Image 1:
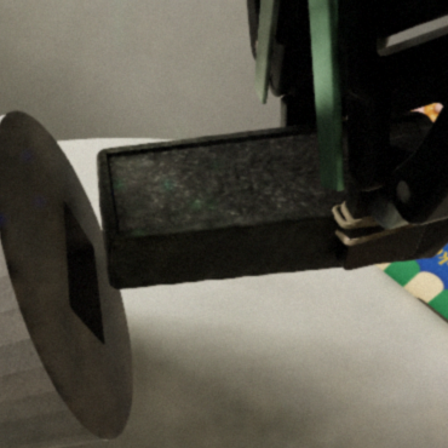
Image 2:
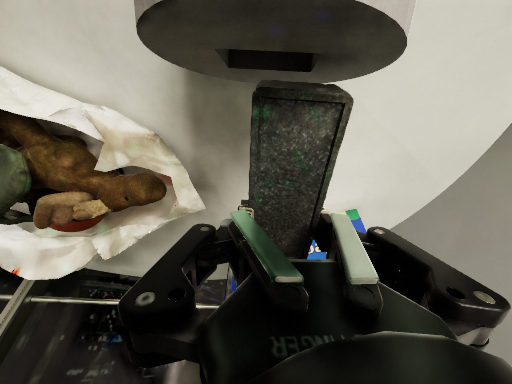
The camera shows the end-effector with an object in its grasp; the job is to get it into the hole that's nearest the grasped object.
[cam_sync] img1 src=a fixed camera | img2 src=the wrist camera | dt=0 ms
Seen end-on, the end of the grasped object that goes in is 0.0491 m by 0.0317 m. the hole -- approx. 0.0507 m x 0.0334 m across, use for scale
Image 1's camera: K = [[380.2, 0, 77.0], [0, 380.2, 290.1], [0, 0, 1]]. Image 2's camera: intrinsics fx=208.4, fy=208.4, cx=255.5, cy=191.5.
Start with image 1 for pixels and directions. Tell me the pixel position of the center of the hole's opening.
(84, 271)
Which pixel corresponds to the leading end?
(101, 220)
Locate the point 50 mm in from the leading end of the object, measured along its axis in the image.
(228, 206)
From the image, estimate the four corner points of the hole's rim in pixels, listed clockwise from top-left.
(63, 198), (93, 247), (105, 346), (69, 307)
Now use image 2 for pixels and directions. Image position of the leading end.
(301, 84)
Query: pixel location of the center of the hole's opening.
(268, 61)
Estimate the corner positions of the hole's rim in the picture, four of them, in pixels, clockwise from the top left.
(213, 48), (323, 53), (310, 72), (228, 68)
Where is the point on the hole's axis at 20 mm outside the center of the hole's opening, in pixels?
(265, 102)
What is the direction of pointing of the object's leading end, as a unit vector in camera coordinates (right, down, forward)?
[0.05, -0.82, -0.57]
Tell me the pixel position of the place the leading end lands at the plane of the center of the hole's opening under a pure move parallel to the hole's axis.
(304, 60)
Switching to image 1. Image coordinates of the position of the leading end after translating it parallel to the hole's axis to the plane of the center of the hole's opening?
(75, 229)
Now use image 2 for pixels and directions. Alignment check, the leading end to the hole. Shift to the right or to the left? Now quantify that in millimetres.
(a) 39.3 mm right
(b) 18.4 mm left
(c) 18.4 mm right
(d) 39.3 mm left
b
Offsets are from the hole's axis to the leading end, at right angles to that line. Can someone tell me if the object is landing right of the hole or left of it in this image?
It's landing right of it.
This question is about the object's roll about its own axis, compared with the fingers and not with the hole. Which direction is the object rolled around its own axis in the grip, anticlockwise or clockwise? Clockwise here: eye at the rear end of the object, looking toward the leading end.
anticlockwise
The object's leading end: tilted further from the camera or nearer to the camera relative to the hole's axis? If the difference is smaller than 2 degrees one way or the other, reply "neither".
nearer
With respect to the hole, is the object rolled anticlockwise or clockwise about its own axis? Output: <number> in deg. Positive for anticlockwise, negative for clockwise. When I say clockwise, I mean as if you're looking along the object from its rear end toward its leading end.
0
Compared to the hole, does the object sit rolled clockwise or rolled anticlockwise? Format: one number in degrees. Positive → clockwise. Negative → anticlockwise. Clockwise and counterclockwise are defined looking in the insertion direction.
0
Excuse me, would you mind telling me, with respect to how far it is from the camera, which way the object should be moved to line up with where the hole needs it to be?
Farther from the camera
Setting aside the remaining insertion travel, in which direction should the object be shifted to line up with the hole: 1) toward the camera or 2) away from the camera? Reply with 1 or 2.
2
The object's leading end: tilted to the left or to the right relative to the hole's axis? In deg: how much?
right, 1 degree
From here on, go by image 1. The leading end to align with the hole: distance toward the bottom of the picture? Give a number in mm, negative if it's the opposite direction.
17.3
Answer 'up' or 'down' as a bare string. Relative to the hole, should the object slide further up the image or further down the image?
down
